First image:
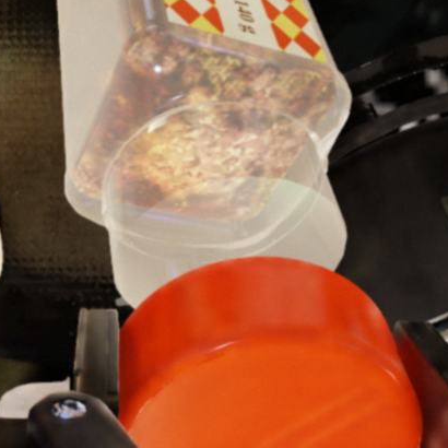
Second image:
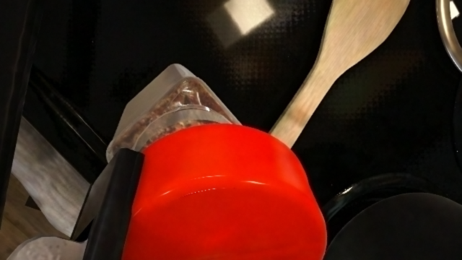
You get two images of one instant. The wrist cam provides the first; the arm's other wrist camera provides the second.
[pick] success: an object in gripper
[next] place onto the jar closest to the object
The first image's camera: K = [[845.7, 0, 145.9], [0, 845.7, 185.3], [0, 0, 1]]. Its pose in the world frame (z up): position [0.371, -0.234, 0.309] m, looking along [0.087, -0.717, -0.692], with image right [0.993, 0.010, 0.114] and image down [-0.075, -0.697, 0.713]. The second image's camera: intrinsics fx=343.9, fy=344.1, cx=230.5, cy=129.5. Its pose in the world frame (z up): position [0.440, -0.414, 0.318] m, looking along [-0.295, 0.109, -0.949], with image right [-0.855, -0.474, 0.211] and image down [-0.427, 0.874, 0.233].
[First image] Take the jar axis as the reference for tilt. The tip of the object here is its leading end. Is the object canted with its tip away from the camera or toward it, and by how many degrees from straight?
Tip away from the camera, 19°
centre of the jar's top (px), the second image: (197, 185)
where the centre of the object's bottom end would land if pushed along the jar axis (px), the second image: (204, 173)
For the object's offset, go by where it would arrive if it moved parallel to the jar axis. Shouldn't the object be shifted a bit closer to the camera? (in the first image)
Yes
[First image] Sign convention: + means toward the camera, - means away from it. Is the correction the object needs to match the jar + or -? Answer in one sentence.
The correction is +.
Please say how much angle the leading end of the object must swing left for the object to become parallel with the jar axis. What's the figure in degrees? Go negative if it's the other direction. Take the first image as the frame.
1
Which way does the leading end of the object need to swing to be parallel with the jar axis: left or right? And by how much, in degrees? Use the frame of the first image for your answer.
left, 1 degree
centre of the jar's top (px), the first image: (230, 260)
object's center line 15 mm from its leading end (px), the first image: (261, 430)
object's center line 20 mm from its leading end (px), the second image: (222, 256)
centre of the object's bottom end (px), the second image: (215, 202)
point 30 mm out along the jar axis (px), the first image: (258, 382)
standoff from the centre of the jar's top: 0.0253 m
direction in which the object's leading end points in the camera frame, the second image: [-0.12, -0.53, 0.84]
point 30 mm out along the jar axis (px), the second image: (209, 224)
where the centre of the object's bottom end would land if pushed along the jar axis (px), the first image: (227, 276)
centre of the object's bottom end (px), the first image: (250, 376)
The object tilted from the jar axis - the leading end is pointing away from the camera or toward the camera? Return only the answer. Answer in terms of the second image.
toward
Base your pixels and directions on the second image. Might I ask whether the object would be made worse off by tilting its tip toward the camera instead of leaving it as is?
Yes
